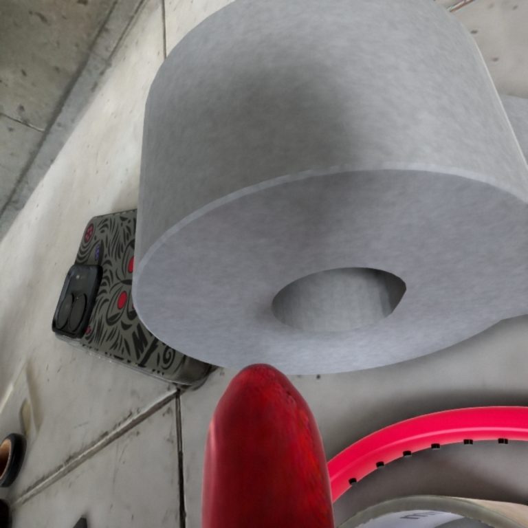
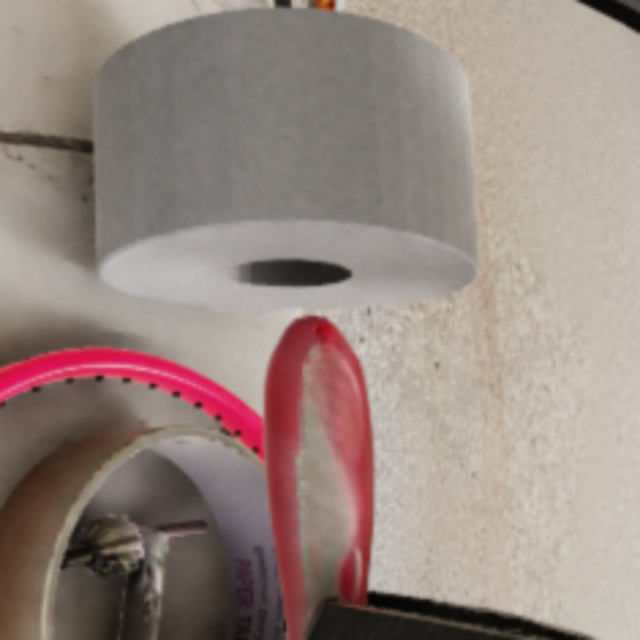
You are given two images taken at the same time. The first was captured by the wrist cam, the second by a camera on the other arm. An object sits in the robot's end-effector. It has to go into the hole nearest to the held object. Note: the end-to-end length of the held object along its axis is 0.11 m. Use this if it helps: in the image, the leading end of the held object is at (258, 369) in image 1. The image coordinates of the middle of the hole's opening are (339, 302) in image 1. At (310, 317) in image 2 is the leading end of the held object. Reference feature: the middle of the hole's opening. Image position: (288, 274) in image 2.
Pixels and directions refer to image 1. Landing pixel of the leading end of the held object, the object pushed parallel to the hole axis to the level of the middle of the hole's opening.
(254, 307)

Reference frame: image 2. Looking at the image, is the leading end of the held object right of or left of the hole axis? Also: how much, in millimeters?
Right, 4.0 mm

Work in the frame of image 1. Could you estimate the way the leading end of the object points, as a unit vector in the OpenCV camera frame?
[-0.07, -0.82, 0.57]

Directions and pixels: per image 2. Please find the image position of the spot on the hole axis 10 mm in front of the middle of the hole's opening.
(289, 319)

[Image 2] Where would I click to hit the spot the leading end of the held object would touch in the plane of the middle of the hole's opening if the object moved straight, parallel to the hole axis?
(308, 256)

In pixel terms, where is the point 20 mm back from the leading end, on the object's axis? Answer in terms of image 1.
(266, 487)

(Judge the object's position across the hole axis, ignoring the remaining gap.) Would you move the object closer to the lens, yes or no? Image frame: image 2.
No

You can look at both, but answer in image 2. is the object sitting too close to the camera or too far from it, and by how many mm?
too close to the camera, 15.6 mm

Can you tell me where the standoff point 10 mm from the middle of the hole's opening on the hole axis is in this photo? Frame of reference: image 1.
(346, 351)

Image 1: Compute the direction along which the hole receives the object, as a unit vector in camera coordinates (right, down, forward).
[-0.06, -0.85, 0.53]

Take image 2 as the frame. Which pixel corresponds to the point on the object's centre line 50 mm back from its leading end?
(324, 574)

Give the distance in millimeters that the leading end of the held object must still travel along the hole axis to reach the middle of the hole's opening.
12.3 mm

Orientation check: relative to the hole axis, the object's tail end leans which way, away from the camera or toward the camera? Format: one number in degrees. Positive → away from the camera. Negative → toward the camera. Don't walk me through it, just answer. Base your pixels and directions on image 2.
1

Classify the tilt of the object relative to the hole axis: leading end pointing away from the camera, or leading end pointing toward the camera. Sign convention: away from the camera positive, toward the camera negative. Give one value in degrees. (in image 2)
-1

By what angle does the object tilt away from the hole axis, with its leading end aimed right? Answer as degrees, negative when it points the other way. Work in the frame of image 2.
-3

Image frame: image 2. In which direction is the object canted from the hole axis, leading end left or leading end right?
Left

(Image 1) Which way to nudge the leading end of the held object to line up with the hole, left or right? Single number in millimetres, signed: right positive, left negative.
16.0

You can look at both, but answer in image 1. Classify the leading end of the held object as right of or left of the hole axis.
Left

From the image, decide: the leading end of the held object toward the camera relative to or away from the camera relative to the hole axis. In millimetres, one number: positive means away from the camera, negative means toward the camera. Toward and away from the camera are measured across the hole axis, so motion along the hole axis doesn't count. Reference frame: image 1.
-1.7

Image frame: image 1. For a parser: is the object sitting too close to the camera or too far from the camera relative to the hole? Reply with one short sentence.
It is too close to the camera.
